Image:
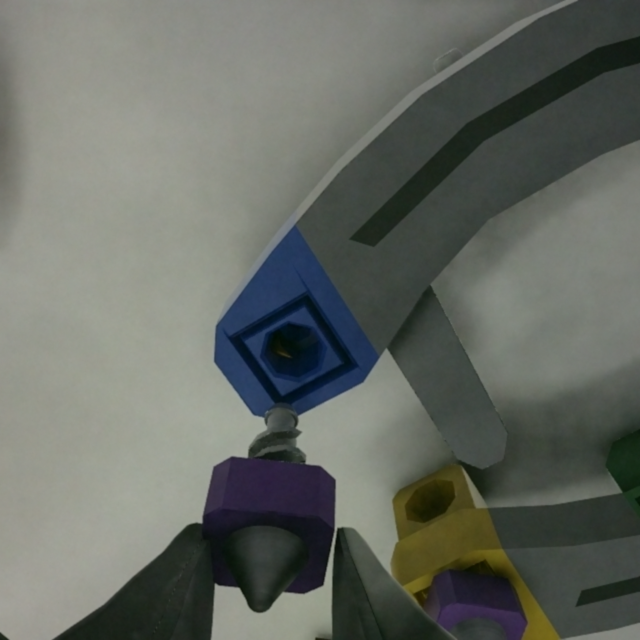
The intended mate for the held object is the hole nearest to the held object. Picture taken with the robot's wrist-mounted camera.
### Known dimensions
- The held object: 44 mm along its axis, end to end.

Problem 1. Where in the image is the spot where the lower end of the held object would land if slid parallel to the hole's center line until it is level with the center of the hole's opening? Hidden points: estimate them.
[284, 391]
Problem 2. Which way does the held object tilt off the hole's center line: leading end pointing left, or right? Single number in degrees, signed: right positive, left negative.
0
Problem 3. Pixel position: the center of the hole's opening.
[293, 352]
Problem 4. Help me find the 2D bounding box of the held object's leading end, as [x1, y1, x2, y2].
[267, 399, 297, 422]
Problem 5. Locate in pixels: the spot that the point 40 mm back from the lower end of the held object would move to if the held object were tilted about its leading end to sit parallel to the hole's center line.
[267, 541]
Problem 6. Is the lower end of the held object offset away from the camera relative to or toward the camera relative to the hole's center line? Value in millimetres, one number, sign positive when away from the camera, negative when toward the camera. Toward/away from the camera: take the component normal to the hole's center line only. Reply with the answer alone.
9.6
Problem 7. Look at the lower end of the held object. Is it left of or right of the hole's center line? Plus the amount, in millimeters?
Left, 1.0 mm
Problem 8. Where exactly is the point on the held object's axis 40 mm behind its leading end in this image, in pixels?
[261, 585]
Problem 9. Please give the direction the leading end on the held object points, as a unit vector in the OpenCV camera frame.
[0.04, -0.57, 0.82]
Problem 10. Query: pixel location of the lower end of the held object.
[282, 411]
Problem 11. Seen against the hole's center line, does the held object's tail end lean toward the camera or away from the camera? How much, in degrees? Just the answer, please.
Away, 14 degrees
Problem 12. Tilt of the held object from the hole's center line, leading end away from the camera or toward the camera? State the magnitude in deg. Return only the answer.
Toward, 14 degrees
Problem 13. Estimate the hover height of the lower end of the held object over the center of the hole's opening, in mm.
8.6 mm
